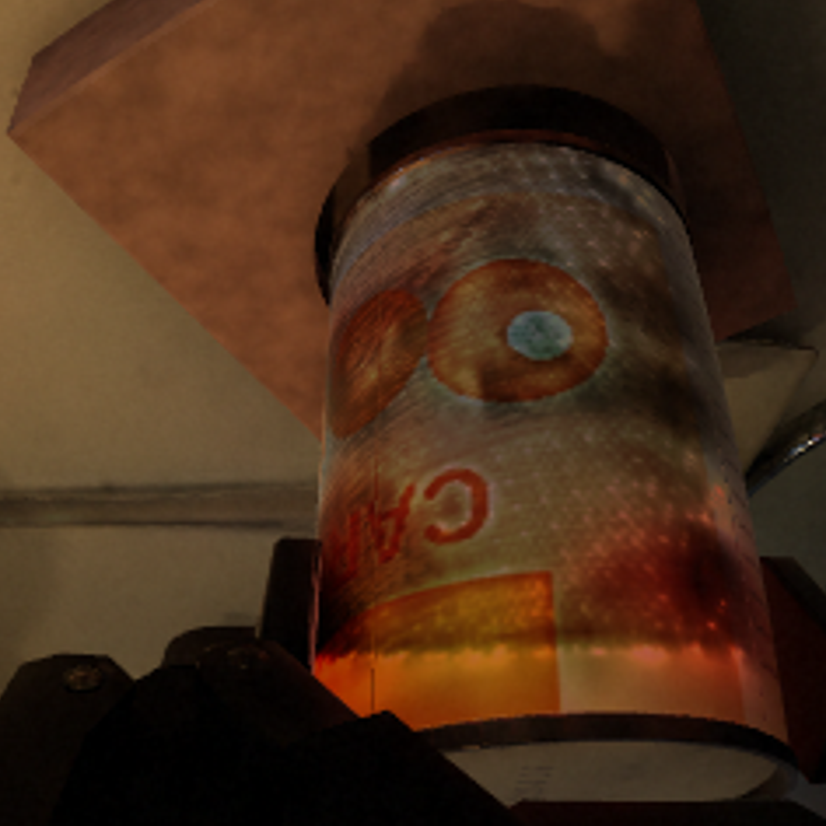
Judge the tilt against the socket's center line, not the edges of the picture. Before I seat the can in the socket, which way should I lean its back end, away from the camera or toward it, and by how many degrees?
Toward the camera, by 2.9 degrees.

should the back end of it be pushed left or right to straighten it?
right

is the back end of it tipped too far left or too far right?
left
